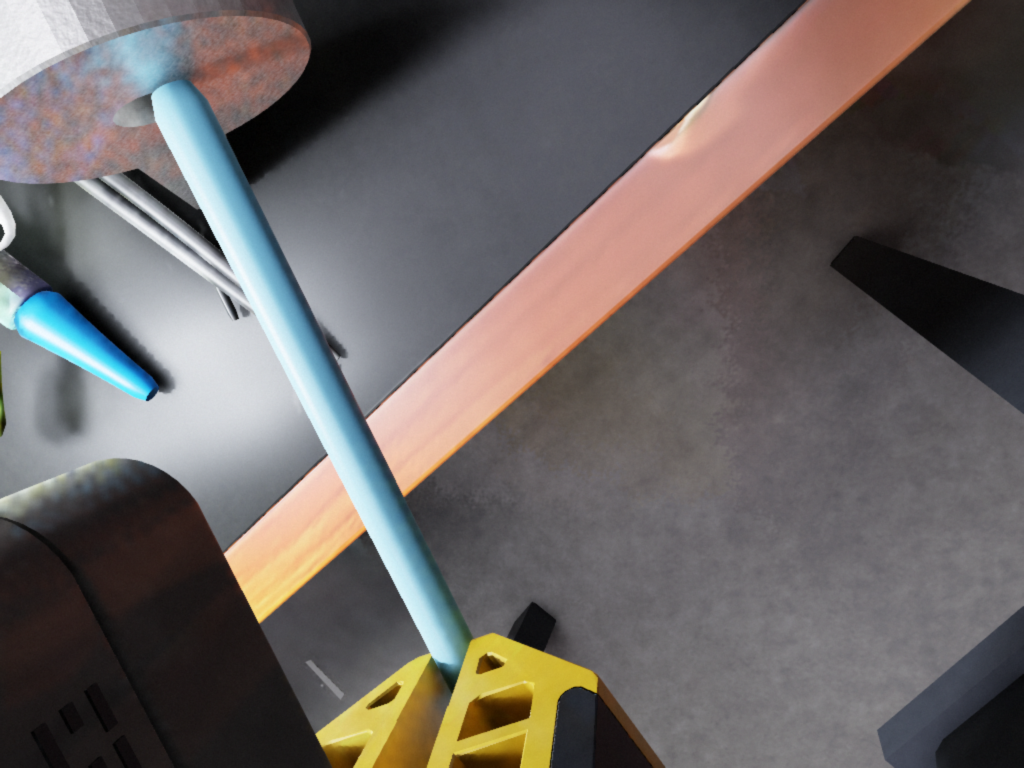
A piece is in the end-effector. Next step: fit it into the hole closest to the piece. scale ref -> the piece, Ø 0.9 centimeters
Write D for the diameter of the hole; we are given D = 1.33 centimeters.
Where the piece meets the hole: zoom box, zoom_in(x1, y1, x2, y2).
zoom_in(60, 0, 330, 270)
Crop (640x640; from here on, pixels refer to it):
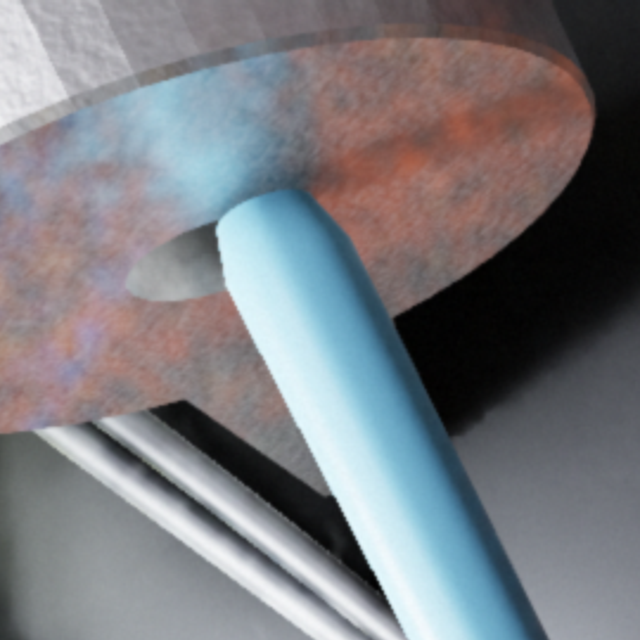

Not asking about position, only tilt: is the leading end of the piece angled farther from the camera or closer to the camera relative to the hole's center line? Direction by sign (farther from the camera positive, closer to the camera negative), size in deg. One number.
0

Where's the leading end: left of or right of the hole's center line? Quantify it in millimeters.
4 mm right

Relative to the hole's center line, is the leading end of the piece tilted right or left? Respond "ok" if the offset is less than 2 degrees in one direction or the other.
ok

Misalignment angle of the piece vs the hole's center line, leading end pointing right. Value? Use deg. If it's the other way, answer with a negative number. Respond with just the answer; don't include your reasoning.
-1

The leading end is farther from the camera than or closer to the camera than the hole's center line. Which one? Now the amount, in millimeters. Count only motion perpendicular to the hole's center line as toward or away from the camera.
7 mm closer

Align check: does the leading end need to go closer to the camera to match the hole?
no
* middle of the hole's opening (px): (219, 257)
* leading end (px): (265, 214)
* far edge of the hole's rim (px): (235, 286)
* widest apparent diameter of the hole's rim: 193 px
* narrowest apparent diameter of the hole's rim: 69 px
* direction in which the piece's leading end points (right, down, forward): [-0.43, -0.90, -0.10]
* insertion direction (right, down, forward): [-0.42, -0.90, -0.10]
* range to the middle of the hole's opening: 16.1 cm
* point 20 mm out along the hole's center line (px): (344, 512)
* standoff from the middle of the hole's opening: 1 mm
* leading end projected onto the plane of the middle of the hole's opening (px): (259, 202)
